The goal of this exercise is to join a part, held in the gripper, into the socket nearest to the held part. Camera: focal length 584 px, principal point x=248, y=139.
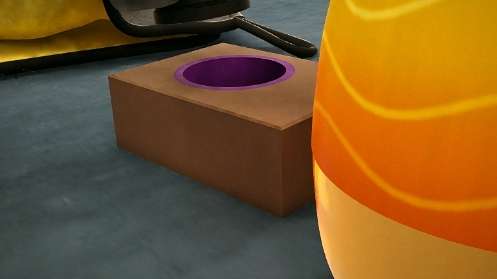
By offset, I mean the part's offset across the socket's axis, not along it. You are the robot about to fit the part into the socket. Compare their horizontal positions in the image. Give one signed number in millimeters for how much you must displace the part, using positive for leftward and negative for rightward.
-8.5 mm

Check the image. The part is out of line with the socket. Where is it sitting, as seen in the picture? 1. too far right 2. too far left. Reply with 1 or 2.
2

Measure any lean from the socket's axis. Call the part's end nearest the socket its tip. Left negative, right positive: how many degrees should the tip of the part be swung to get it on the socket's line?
-7°

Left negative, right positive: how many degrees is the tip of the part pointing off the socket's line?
7°

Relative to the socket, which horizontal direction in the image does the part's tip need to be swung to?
Left

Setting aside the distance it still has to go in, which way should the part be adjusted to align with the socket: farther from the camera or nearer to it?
Nearer

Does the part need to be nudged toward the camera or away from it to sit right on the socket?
Toward it

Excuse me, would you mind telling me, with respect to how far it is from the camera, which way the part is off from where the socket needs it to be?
Too far from the camera

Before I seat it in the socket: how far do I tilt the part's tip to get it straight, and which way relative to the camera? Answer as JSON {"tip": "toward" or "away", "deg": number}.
{"tip": "away", "deg": 5}

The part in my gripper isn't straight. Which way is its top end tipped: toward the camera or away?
Away from the camera.

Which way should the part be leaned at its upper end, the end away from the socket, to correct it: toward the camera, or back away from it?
Toward the camera
